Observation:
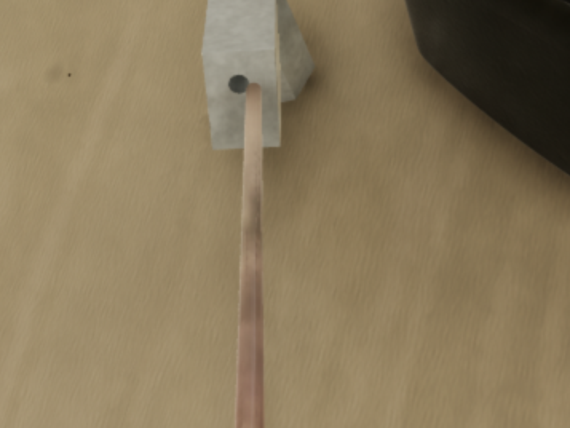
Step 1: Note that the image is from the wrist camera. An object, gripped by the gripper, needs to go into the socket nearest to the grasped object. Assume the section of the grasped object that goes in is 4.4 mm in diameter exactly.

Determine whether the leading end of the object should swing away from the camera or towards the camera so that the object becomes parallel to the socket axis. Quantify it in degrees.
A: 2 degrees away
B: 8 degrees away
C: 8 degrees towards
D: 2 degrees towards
B
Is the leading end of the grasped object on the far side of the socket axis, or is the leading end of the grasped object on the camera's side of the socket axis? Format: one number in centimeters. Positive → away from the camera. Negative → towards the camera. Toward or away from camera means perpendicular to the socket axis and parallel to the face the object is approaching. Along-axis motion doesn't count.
0.04
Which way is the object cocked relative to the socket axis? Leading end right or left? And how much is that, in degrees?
left, 1 degree
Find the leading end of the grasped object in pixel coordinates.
[253, 87]
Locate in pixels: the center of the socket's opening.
[238, 84]
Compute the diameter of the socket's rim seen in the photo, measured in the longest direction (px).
21 px
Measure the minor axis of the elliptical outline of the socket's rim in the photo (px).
19 px
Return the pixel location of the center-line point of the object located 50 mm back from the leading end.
[252, 225]
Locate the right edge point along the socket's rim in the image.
[249, 84]
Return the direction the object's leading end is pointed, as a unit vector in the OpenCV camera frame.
[0.02, -0.74, 0.67]
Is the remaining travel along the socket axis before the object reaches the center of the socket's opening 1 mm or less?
yes
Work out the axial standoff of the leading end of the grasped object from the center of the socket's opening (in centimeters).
0.05 cm
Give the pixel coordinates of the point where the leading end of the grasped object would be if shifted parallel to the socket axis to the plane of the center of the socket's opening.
[253, 86]
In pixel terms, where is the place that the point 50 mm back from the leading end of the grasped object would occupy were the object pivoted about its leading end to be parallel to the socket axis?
[249, 201]
